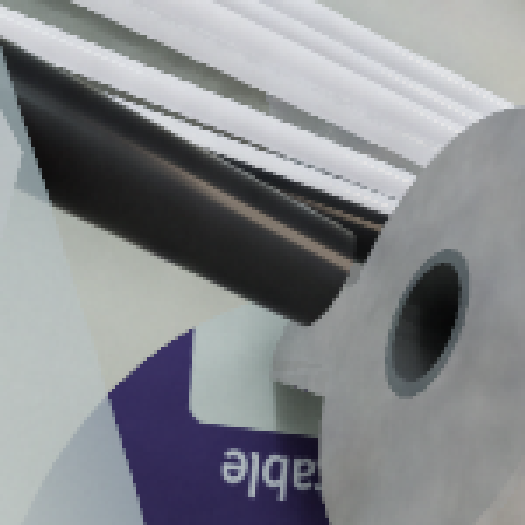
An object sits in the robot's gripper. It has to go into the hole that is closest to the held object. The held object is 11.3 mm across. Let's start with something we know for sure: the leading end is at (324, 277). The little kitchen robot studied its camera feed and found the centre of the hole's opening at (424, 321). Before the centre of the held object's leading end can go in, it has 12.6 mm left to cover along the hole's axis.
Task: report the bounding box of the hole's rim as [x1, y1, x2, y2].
[392, 262, 460, 382]
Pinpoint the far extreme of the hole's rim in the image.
(401, 311)
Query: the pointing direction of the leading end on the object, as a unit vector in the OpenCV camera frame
[0.81, 0.45, 0.38]
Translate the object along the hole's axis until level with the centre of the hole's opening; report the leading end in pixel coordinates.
(424, 316)
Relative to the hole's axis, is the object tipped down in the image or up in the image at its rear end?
Up
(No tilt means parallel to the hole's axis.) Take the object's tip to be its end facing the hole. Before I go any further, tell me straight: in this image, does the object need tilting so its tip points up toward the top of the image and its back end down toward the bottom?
Yes
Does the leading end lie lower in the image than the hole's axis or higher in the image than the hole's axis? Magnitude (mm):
Higher, 0.5 mm
